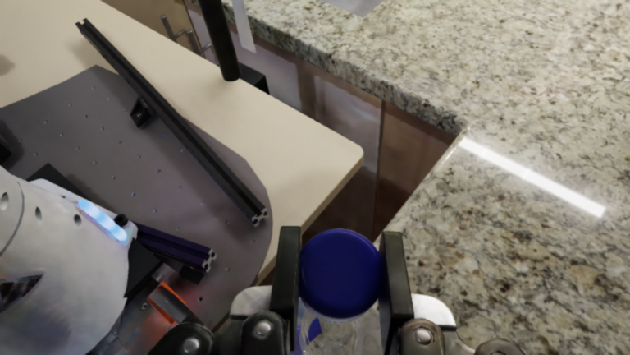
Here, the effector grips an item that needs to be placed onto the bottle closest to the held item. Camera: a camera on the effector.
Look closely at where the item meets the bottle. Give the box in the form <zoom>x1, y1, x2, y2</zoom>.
<zoom>220, 165, 410, 355</zoom>
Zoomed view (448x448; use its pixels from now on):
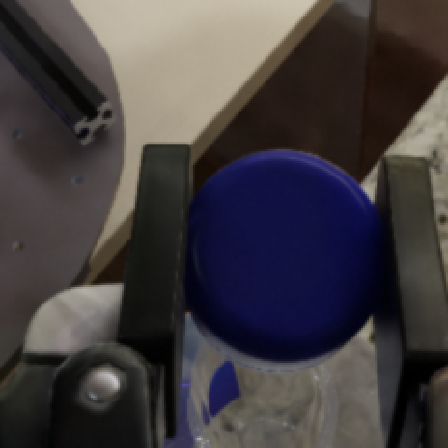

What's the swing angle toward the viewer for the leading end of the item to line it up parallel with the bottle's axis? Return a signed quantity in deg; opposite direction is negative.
9.8

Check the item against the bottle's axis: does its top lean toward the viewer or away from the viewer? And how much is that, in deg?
9.8 deg toward

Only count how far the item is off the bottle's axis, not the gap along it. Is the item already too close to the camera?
No

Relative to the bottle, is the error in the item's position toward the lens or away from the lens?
Away from the lens

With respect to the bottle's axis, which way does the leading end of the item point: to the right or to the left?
left

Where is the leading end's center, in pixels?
(275, 276)

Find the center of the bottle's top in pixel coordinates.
(257, 378)

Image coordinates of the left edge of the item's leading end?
(183, 289)

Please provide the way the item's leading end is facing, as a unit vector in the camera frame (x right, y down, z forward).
[0.00, 0.42, 0.91]

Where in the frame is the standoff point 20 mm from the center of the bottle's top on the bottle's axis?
(251, 347)

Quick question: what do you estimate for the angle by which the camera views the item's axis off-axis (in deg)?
11.0

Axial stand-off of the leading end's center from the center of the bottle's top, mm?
Unclear when looking along the axis: roughly 29 to 49 mm. A look from the side would settle it.

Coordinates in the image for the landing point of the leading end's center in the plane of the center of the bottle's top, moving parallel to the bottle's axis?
(282, 337)

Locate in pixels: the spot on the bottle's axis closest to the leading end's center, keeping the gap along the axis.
(246, 323)
